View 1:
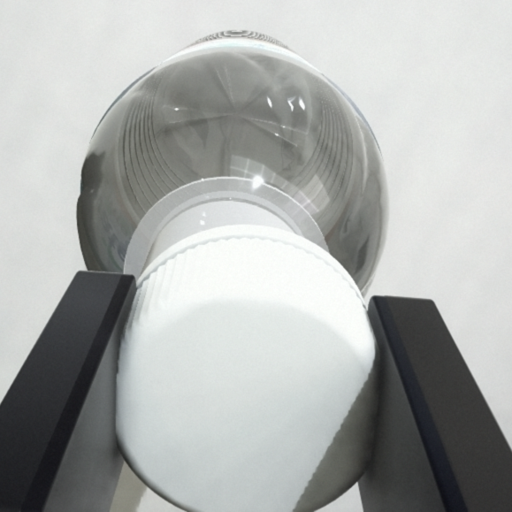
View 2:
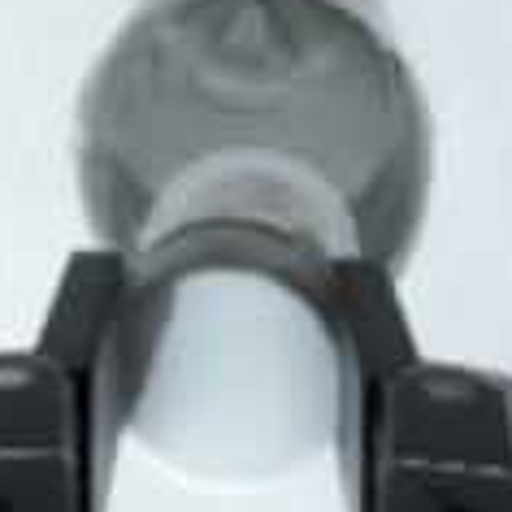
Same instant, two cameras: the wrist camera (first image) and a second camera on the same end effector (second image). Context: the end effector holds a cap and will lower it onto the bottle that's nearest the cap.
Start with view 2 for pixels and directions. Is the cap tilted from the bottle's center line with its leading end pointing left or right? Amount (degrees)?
0 degrees
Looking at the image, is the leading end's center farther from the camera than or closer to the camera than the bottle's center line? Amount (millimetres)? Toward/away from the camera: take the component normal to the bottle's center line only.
0.8 mm farther
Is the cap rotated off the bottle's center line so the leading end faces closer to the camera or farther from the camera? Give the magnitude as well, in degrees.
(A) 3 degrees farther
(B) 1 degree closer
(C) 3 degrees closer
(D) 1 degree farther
A
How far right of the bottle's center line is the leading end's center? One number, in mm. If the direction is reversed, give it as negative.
-2.5
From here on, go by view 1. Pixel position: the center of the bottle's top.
(227, 281)
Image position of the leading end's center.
(244, 340)
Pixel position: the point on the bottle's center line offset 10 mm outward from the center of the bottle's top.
(225, 308)
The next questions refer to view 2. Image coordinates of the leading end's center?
(229, 326)
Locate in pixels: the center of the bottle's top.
(250, 256)
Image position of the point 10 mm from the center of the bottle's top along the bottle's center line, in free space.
(249, 286)
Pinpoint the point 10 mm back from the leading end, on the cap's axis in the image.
(227, 360)
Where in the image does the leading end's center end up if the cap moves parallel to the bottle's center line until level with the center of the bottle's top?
(233, 260)
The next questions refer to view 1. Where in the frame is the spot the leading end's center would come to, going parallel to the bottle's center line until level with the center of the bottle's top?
(244, 278)
